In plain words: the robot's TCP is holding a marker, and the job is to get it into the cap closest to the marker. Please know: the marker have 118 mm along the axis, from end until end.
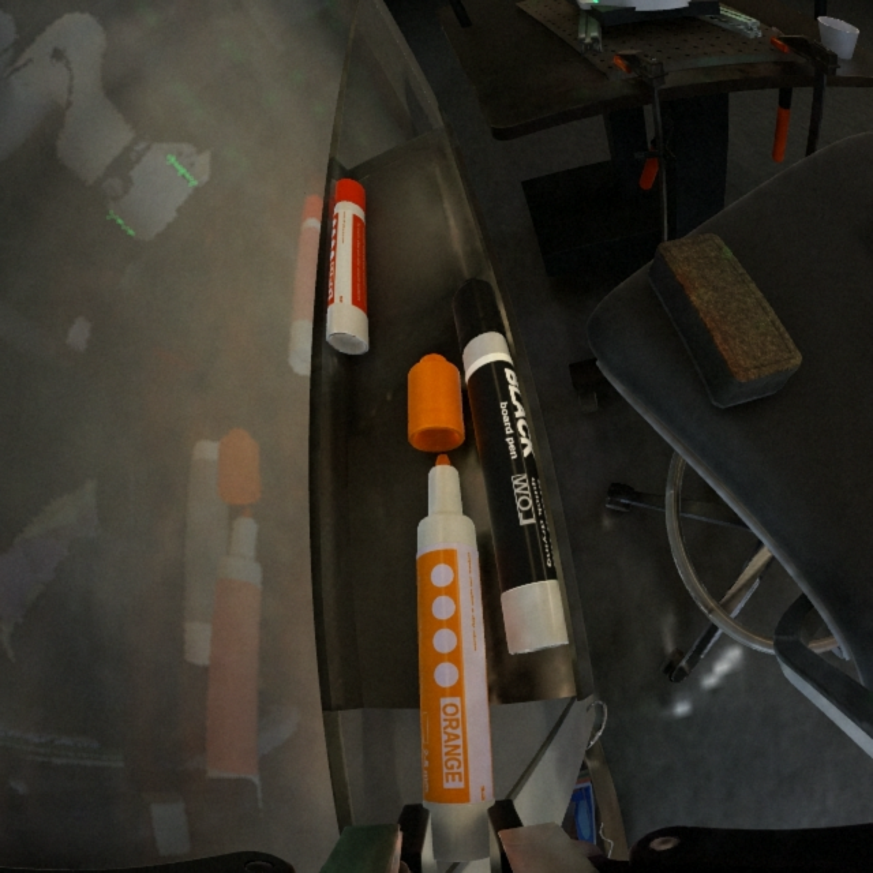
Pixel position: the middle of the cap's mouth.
x=436, y=439

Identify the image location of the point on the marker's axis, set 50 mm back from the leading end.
x=447, y=607

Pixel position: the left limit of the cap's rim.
x=414, y=440

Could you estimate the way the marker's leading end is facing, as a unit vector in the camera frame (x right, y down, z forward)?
[-0.02, -0.78, 0.62]

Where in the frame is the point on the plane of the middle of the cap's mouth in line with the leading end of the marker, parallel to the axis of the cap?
x=442, y=446

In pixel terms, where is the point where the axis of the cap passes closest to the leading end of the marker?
x=436, y=449

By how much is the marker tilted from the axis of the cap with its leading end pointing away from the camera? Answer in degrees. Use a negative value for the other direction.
10

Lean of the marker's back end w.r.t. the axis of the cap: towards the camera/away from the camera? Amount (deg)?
Towards, 10 degrees

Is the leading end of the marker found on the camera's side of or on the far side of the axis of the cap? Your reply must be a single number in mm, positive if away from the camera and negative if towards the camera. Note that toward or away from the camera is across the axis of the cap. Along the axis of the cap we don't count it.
5
